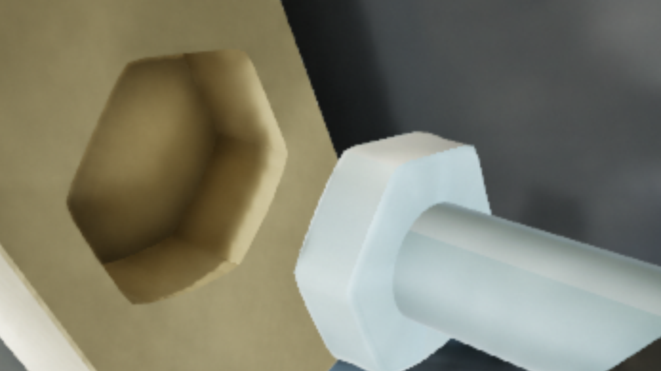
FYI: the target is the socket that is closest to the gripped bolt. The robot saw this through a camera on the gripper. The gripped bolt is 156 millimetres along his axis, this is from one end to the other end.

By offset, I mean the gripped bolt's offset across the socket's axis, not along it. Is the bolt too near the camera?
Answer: No
